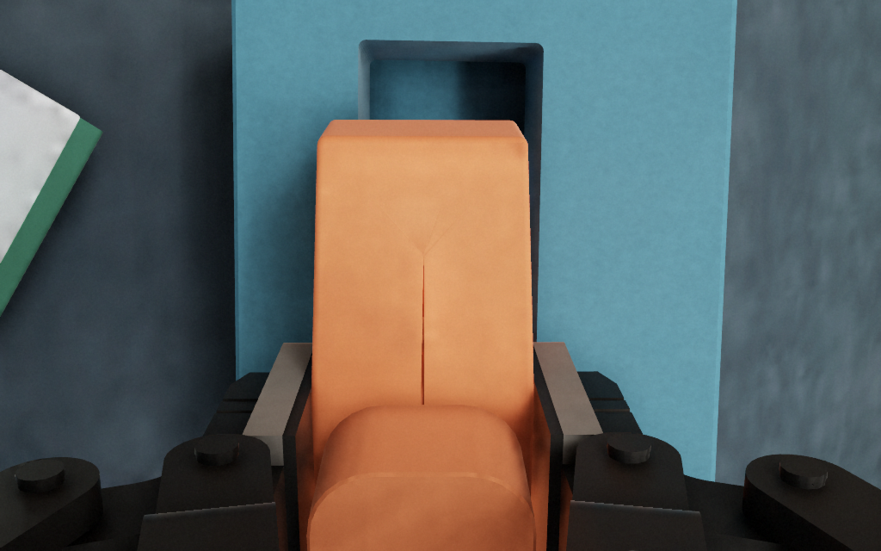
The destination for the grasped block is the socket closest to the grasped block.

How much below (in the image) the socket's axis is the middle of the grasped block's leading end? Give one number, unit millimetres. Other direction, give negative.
12.9
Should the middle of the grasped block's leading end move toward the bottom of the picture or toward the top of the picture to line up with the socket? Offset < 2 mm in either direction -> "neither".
Up
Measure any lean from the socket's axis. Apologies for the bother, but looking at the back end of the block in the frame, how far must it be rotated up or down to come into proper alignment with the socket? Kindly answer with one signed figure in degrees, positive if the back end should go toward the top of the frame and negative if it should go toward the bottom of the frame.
+11°
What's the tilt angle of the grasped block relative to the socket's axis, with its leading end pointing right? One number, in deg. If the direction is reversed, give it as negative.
0
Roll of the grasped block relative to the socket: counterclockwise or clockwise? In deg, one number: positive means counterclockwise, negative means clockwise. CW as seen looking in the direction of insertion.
1
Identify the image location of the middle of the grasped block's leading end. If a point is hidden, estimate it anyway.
(423, 303)
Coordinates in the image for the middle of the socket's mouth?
(448, 225)
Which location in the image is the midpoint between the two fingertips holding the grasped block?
(424, 414)
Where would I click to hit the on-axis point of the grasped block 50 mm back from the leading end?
(420, 432)
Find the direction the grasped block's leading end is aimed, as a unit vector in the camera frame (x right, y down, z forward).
[-0.01, -0.29, 0.96]
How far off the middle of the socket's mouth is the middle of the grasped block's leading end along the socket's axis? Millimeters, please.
Can't tell exactly when looking along the axis: about 3 to 22 mm. A side view would settle it.
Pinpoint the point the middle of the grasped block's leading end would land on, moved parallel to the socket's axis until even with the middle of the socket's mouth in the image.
(424, 296)
